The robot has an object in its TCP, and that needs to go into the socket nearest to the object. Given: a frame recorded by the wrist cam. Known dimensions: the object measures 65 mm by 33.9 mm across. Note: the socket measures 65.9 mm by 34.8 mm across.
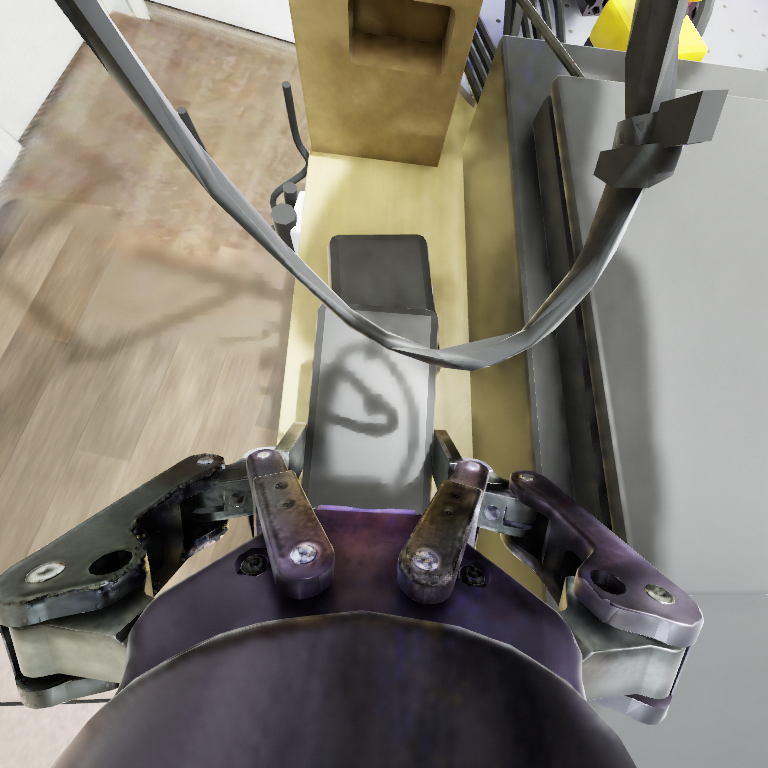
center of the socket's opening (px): (399, 37)
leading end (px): (378, 314)
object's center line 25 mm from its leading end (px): (375, 356)
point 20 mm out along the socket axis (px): (397, 60)
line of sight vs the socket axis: 29 deg
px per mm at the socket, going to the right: 1.6
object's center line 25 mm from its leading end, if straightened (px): (375, 355)
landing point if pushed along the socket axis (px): (396, 73)
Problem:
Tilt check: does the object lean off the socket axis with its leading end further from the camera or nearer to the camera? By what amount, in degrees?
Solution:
nearer, 5 deg
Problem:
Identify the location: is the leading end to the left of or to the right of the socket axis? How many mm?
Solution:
0 mm
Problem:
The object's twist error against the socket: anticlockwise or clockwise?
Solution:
The twist error is anticlockwise.
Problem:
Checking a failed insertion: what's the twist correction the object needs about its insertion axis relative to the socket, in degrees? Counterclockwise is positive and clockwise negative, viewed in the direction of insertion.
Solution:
-2°
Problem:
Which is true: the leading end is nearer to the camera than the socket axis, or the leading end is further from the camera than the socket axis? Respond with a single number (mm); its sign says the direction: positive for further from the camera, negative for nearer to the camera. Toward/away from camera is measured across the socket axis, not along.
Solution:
19
